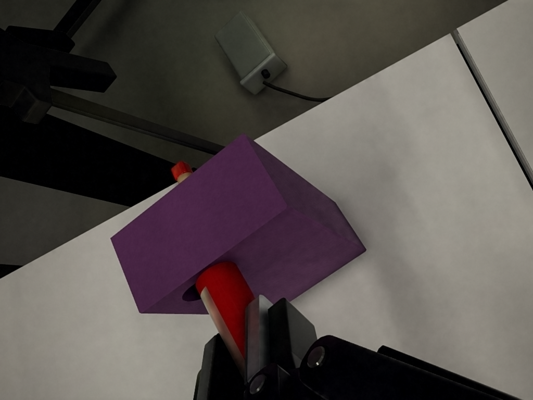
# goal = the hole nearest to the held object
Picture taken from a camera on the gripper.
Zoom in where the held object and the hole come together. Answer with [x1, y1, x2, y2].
[160, 210, 310, 360]
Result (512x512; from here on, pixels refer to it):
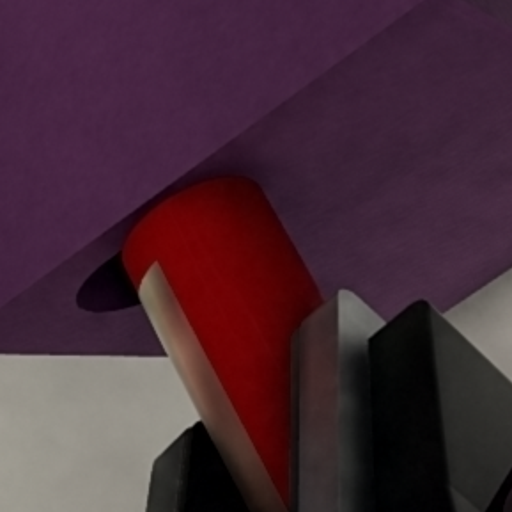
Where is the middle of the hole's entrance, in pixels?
(164, 262)
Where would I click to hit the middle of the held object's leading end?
(192, 224)
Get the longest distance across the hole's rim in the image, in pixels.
193
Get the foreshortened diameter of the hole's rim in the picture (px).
61
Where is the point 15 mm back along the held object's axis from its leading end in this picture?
(256, 343)
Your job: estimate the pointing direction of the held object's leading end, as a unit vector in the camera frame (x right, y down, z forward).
[-0.48, -0.70, 0.53]
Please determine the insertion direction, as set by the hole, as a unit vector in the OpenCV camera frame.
[-0.46, -0.78, 0.42]
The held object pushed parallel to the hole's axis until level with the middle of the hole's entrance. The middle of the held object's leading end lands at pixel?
(186, 213)
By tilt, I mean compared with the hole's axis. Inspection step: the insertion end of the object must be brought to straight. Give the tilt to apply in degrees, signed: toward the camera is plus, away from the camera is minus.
8°
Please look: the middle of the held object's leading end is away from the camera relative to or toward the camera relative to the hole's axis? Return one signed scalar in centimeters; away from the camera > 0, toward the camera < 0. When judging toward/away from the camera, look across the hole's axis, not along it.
-1.1
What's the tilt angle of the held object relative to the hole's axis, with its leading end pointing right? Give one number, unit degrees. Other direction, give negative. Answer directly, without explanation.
-2
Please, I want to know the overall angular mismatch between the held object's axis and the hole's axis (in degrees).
8
